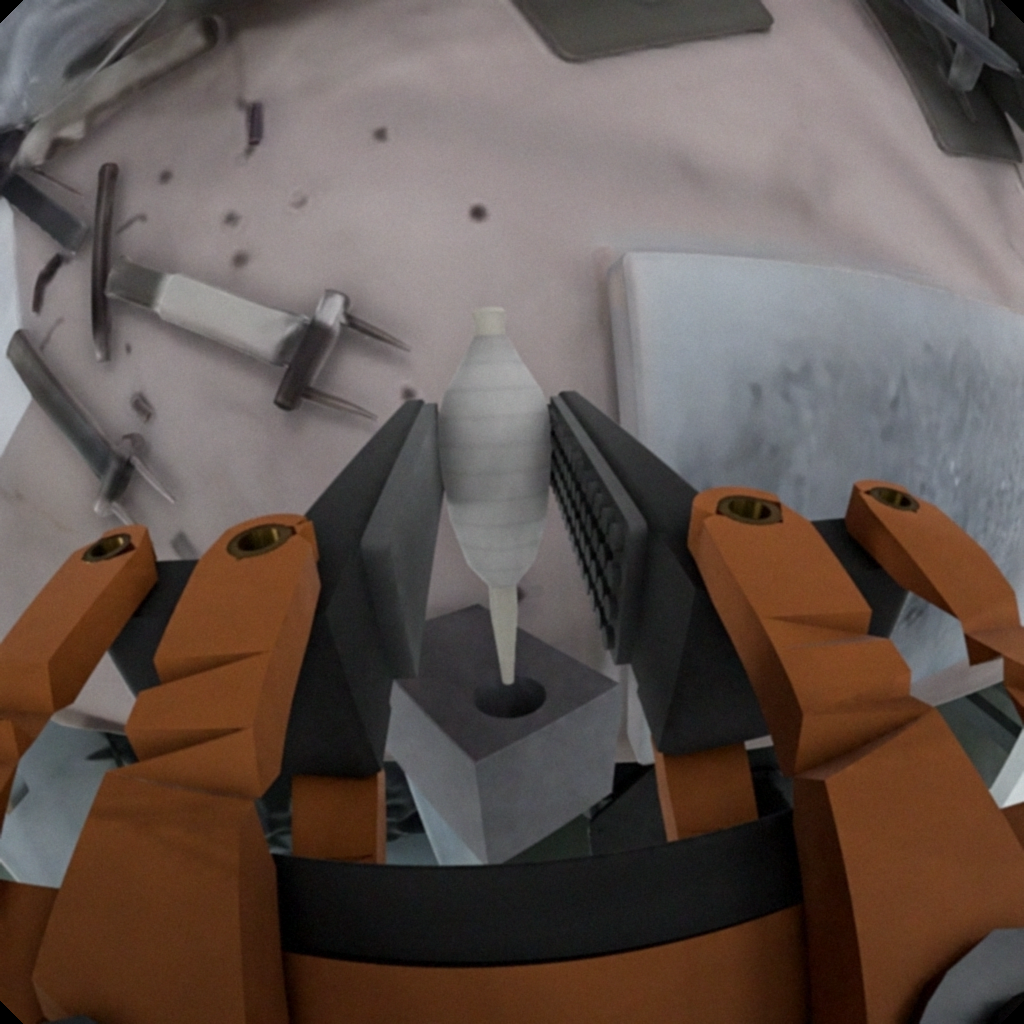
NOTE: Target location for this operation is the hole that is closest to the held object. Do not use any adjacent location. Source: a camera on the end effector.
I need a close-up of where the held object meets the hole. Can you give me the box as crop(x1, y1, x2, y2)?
crop(390, 390, 770, 770)
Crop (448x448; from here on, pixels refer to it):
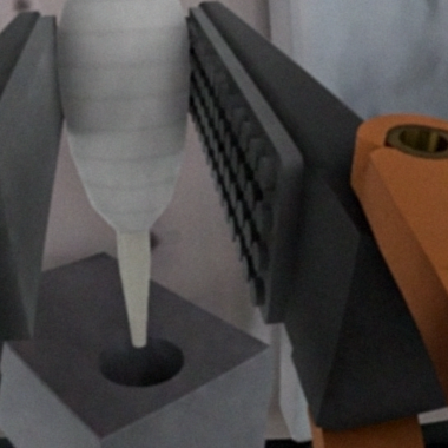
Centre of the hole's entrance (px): [140, 360]
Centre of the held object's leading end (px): [139, 343]
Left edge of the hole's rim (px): [96, 362]
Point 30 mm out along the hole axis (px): [134, 243]
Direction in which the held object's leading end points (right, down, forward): [0.04, 0.97, 0.25]
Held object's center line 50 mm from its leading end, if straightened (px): [127, 119]
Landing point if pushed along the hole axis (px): [140, 368]

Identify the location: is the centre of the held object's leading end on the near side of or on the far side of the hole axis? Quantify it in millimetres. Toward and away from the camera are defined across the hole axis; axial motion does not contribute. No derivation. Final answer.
Near side, 3.0 mm

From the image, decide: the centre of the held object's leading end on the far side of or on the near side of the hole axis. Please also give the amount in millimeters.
Near side, 3.0 mm

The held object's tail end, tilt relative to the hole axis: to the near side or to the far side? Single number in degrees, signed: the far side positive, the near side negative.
0.2

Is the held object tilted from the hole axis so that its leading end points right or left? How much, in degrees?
0.0°

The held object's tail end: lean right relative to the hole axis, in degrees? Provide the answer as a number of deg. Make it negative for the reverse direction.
0.0
